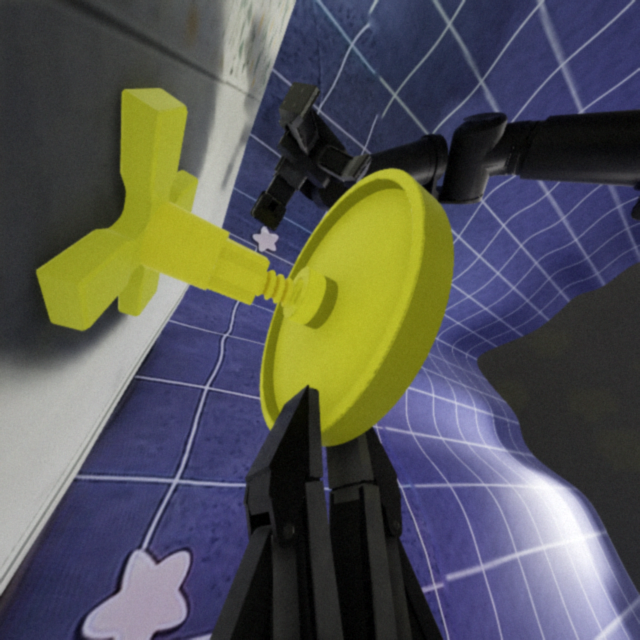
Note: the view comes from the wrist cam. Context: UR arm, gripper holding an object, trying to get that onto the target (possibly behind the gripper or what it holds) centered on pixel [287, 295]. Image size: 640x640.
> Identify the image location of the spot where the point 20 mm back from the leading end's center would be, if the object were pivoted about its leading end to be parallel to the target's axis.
[317, 302]
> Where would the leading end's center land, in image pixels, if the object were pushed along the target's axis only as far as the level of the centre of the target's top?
[292, 290]
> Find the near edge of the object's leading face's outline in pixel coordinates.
[303, 295]
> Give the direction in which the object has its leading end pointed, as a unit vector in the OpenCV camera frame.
[-0.84, -0.34, -0.42]
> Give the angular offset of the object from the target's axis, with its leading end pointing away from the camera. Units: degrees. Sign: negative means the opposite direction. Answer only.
1
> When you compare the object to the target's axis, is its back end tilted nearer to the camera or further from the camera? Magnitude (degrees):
1° nearer
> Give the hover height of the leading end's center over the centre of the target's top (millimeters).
2.8
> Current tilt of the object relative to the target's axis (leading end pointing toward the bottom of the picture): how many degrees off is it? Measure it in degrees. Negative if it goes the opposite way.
1
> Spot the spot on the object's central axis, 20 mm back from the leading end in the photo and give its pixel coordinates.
[318, 302]
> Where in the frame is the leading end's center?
[295, 292]
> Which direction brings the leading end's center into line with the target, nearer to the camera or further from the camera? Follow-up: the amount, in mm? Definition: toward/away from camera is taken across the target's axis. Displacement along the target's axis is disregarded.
Hard to tell from this view: somewhere between 1.0 mm nearer and 11.0 mm further. A closer look or another angle would help.
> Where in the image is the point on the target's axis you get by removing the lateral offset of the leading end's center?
[290, 296]
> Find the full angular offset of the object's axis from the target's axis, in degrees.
1
